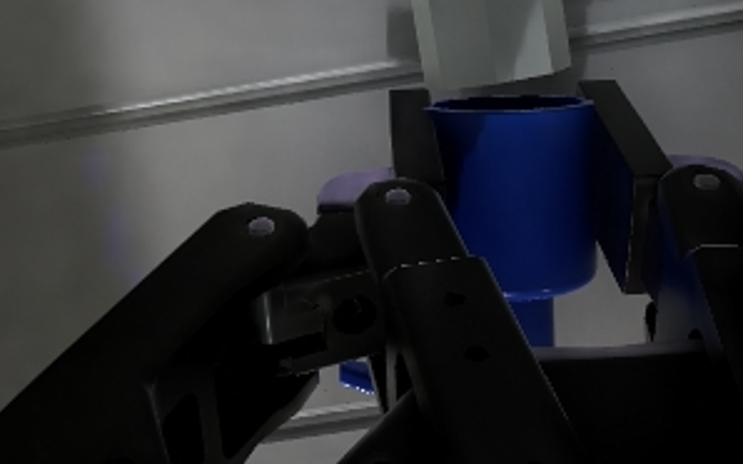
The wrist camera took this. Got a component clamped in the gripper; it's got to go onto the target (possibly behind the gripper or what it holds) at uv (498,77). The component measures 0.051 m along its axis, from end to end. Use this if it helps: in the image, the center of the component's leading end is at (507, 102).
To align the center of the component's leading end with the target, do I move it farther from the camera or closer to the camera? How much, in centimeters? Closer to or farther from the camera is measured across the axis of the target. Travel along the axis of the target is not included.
Can't tell exactly from this view: somewhere between 0.70 cm closer and 1.70 cm farther. I'd look again from closer, or from another side.
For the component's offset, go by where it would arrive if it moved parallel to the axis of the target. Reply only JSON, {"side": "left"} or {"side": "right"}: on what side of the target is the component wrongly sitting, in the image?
{"side": "right"}
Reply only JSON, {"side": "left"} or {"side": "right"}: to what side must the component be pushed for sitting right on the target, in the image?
{"side": "left"}
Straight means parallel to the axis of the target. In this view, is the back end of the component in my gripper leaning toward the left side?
Yes
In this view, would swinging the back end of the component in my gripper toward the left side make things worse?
Yes
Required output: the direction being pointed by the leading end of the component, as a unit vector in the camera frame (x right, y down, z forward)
[-0.04, -1.00, -0.08]
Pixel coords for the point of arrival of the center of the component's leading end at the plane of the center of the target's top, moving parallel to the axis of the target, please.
(503, 75)
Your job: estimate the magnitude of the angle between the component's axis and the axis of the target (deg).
7°
